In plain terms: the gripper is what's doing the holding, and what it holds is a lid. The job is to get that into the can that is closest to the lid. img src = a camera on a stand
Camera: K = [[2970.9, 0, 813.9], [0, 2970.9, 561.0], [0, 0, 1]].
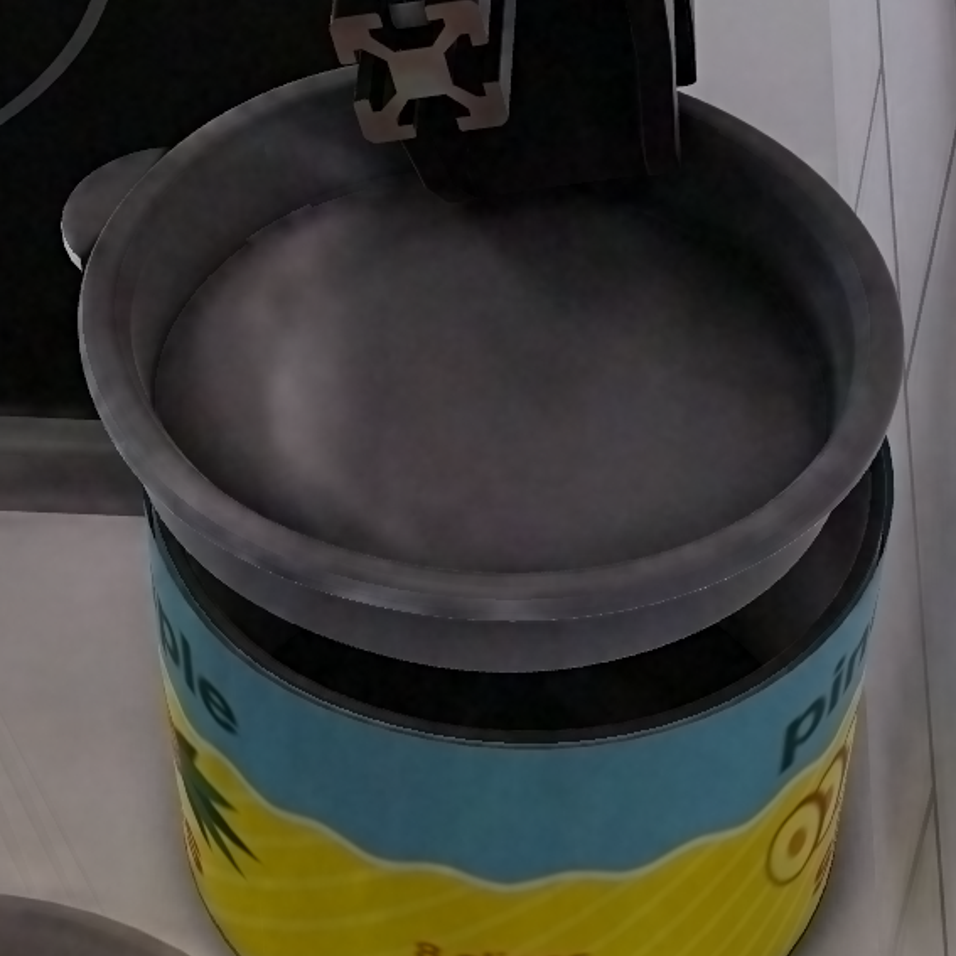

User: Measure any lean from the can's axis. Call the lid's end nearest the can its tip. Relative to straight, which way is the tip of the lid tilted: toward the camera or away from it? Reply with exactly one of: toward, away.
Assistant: toward
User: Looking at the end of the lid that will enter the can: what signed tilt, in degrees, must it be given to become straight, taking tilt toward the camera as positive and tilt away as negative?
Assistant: -2°
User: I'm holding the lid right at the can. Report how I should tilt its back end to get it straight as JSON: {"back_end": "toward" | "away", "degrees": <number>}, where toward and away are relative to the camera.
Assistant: {"back_end": "toward", "degrees": 2}
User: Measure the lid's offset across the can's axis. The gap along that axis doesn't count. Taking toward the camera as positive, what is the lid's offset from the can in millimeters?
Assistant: 2.9 mm
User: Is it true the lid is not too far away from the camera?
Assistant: Yes
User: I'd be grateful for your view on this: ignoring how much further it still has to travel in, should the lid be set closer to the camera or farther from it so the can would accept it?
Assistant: farther
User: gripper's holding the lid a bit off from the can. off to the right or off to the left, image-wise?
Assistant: to the left
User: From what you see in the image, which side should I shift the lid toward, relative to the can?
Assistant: The right
